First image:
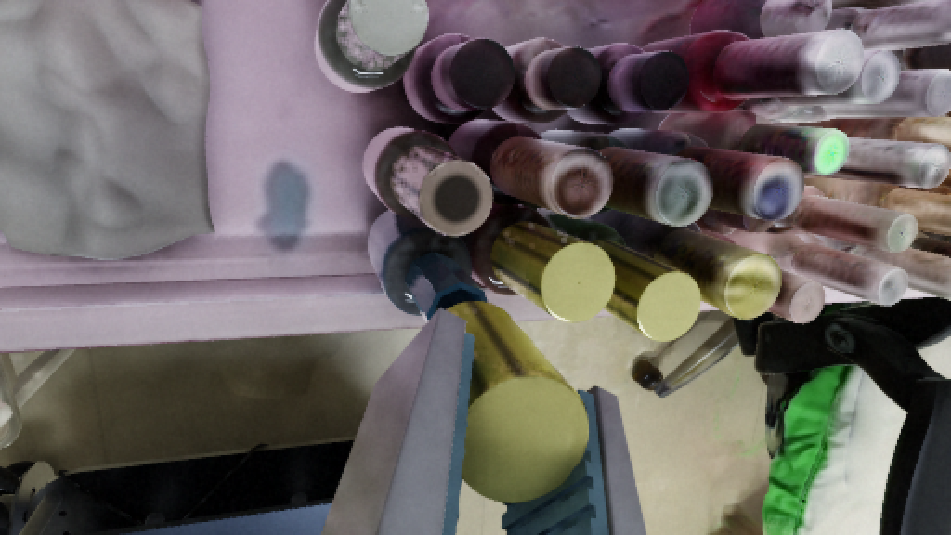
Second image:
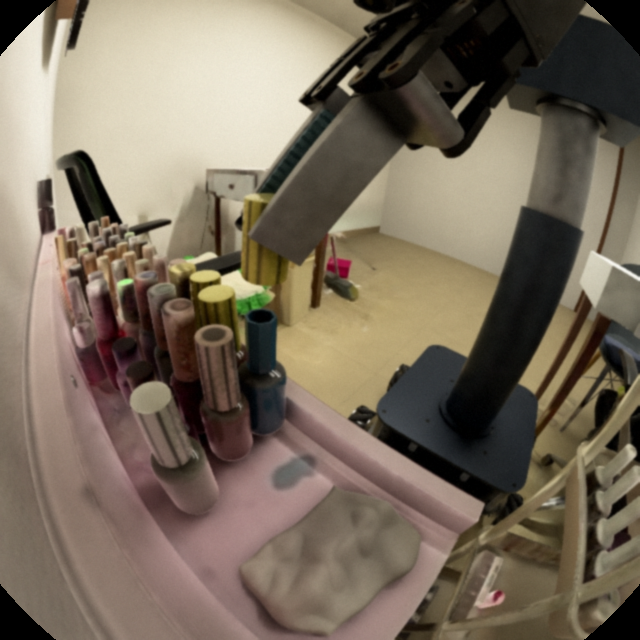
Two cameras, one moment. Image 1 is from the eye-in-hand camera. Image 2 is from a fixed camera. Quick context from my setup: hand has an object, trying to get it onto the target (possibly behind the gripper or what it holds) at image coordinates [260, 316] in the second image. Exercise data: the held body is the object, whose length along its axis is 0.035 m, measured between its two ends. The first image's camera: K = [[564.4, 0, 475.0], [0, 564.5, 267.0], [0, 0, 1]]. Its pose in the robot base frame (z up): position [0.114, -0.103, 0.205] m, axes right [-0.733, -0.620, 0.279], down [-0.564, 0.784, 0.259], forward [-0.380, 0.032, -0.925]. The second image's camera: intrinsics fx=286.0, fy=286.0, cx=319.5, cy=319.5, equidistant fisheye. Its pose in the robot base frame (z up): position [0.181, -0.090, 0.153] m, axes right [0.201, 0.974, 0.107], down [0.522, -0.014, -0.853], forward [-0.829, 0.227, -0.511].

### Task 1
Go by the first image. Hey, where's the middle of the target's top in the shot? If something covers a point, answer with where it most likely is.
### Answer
(459, 314)
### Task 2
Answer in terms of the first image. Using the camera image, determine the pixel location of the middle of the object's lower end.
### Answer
(471, 350)
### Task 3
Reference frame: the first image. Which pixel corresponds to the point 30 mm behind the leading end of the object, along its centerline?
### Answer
(513, 424)
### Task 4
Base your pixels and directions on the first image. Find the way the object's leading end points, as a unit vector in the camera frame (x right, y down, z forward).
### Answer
[-0.22, -0.24, 0.95]
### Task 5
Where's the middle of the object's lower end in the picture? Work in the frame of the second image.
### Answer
(264, 275)
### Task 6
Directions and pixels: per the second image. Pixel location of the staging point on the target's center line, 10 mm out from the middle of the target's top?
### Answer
(260, 298)
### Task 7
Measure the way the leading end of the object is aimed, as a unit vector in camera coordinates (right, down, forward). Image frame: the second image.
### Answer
[-0.14, 0.82, 0.56]
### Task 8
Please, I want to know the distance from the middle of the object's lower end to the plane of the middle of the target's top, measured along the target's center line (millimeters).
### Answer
23 mm
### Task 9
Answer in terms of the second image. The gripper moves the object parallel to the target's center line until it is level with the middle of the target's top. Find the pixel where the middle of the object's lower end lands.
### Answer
(263, 319)
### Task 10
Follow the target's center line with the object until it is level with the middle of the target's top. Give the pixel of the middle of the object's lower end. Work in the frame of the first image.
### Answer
(445, 311)
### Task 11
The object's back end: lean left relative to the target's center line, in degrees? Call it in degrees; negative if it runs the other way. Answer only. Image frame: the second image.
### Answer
-1
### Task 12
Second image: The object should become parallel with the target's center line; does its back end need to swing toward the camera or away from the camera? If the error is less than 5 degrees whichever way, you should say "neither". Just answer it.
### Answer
neither
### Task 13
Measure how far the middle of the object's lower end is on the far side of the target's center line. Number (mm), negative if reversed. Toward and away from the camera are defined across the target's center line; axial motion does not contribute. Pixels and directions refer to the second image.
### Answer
-3
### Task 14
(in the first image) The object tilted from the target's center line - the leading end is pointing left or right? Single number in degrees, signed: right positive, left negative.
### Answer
3
